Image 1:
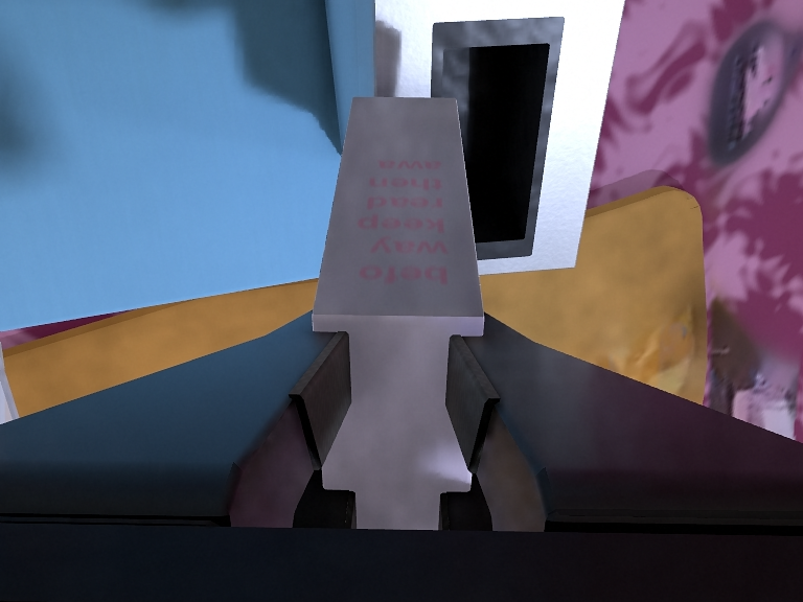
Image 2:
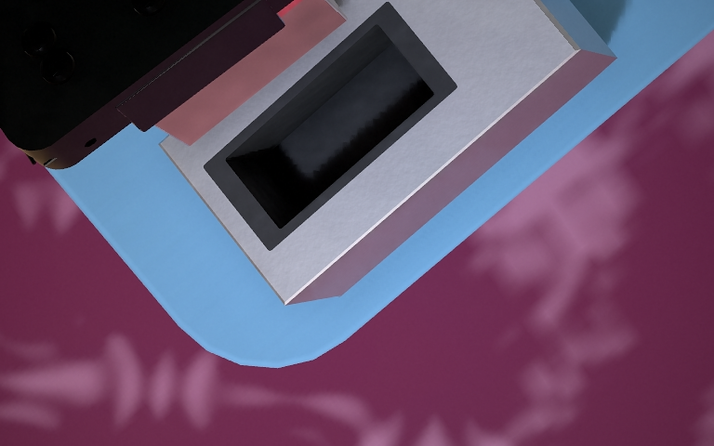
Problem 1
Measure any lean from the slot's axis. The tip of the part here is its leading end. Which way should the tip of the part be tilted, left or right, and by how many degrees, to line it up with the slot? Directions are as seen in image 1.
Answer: Left, 5 degrees

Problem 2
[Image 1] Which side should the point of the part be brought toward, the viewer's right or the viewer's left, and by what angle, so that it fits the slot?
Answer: The viewer's left, 5°

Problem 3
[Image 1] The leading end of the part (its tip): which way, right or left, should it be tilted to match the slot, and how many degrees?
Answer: Left, 5°

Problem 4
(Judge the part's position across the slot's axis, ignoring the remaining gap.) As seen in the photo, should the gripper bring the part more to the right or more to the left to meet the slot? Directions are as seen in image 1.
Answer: It should bring it more to the right.

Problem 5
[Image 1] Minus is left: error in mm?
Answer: -20 mm

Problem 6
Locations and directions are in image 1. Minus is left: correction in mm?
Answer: 20 mm

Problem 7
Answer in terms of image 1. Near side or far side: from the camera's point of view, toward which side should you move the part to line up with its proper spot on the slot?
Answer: Far side

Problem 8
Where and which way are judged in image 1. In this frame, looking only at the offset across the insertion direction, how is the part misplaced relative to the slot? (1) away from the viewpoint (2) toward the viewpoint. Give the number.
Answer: 2

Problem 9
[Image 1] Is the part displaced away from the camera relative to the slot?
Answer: No

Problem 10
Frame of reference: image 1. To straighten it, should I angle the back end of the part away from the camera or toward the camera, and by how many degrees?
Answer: Away from the camera, 10 degrees
